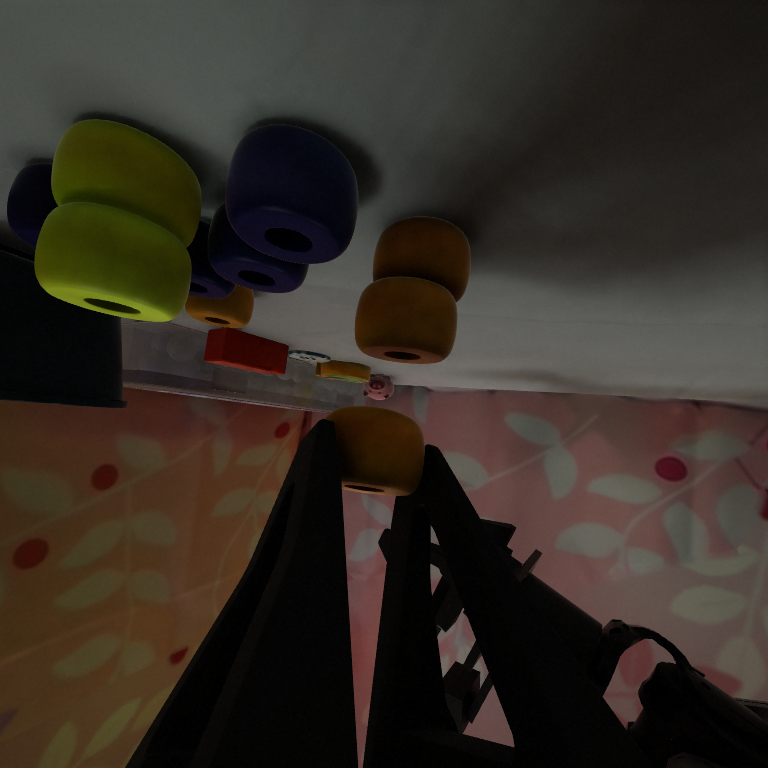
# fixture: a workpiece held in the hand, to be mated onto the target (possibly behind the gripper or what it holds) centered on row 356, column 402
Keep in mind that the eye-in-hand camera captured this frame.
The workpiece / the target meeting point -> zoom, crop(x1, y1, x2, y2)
crop(280, 310, 500, 530)
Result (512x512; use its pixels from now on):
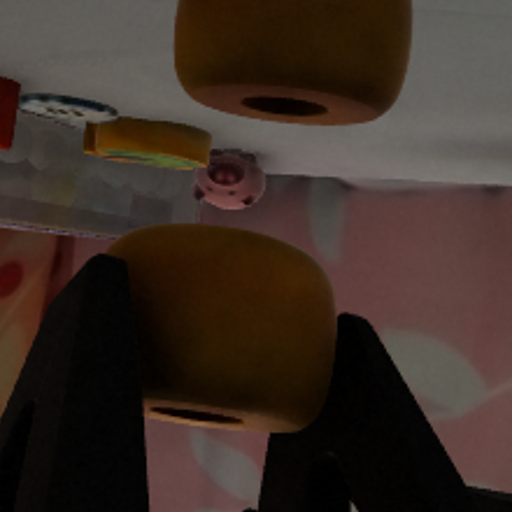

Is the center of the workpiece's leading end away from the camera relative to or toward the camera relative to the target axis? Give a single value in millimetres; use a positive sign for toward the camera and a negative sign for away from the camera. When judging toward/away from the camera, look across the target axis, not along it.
0

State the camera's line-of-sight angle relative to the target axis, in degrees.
79°

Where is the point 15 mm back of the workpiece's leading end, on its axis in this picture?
[202, 384]

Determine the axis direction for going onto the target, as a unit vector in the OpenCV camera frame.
[0.11, -0.99, 0.11]

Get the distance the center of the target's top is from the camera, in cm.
10.2 cm

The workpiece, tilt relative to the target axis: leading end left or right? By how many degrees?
right, 1°

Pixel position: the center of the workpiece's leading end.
[220, 255]

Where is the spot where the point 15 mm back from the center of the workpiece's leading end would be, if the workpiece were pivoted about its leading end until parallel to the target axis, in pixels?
[205, 384]

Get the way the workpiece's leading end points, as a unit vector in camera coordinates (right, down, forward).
[0.13, -0.92, 0.38]

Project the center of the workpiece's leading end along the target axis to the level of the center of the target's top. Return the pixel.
[238, 101]

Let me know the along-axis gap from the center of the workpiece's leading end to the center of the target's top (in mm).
19 mm

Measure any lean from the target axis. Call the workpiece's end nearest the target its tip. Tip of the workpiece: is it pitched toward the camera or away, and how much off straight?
Away, 16°

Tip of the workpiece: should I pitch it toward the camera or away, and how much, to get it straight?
Toward, 16°
